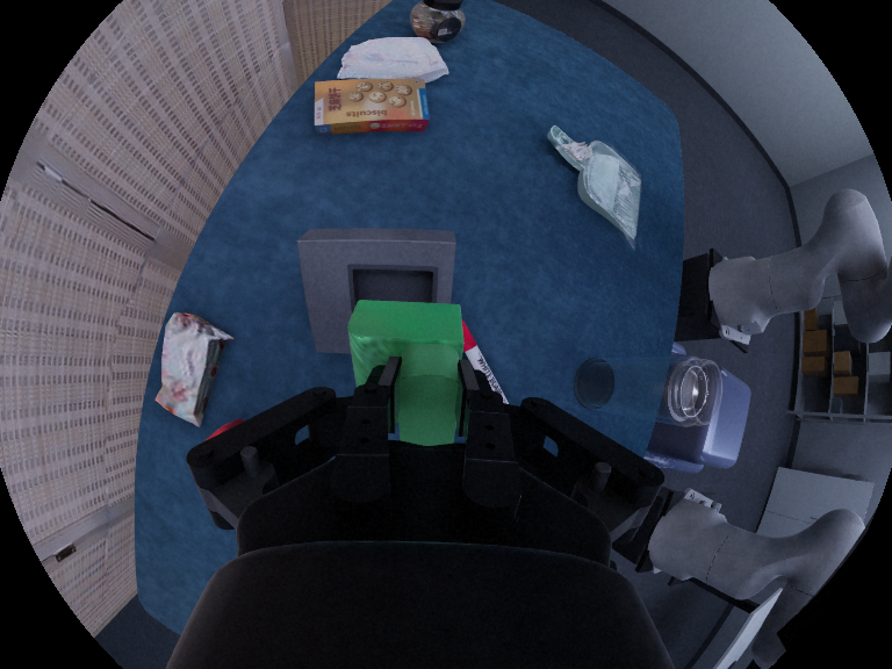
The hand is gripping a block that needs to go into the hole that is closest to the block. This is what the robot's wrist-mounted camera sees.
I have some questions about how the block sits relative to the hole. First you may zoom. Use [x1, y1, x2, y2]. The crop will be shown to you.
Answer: [260, 170, 560, 470]
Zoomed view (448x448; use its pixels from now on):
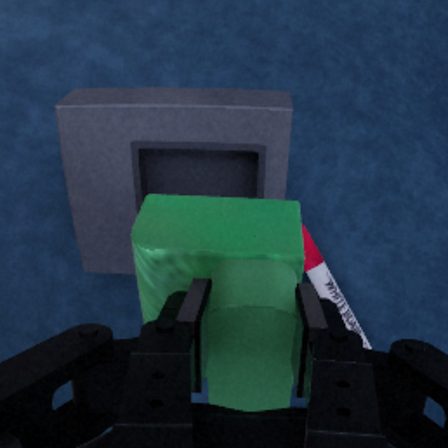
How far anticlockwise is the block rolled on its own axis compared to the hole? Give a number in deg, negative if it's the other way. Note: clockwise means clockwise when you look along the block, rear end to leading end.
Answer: 0
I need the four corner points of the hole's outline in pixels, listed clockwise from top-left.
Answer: [137, 148], [258, 151], [253, 257], [147, 253]
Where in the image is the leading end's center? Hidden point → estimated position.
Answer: [221, 261]
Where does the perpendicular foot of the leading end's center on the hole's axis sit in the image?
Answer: [182, 280]
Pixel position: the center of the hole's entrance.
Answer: [198, 205]
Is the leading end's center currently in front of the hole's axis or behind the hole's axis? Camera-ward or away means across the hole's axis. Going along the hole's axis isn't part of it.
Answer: in front
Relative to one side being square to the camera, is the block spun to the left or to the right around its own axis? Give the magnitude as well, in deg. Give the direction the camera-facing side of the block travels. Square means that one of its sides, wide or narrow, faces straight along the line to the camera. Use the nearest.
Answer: left, 6°
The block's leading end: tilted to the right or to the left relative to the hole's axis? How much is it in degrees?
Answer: right, 1°
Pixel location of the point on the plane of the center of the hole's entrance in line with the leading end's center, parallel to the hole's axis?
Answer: [230, 189]
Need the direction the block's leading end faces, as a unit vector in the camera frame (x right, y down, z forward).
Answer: [-0.01, -0.58, 0.81]
